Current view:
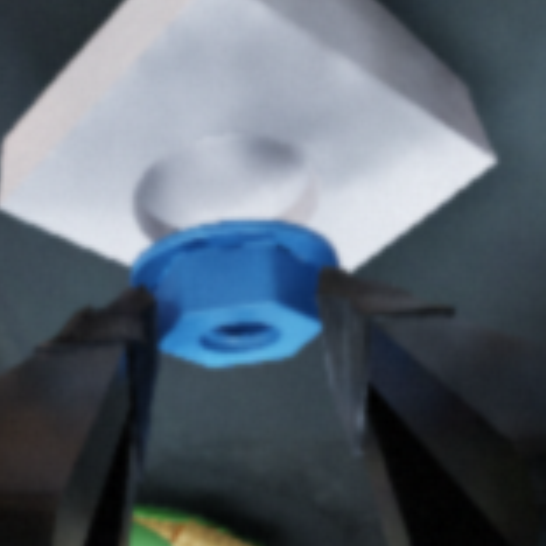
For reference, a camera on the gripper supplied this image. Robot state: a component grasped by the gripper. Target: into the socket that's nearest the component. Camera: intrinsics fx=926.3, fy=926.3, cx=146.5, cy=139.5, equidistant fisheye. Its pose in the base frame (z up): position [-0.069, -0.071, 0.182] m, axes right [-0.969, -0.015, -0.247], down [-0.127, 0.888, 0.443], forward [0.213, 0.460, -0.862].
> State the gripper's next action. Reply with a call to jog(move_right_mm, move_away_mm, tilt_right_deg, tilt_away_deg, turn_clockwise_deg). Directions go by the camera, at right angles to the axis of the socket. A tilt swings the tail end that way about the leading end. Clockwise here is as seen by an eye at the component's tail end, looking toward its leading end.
jog(0.3, 8.0, 2, -12, 0)

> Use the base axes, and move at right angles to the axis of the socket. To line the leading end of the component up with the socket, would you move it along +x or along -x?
-x

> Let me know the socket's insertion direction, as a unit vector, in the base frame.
[0.28, -0.29, -0.91]

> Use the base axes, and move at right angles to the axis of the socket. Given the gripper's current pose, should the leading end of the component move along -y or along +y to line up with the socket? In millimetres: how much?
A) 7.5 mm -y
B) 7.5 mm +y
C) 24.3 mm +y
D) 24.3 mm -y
B

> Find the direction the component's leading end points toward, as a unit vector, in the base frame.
[0.26, -0.48, -0.84]
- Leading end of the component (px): x=234, y=268
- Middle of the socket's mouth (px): x=227, y=202
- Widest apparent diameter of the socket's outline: 189 px
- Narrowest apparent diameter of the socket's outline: 126 px
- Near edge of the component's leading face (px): x=226, y=218
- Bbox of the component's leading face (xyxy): [129, 217, 337, 309]
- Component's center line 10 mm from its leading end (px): x=239, y=324
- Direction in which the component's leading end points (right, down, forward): [-0.04, -0.83, 0.56]

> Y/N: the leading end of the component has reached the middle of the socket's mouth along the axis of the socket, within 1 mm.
No
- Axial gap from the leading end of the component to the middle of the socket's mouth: 21.5 mm
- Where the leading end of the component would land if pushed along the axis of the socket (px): x=221, y=173
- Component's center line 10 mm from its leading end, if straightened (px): x=240, y=317
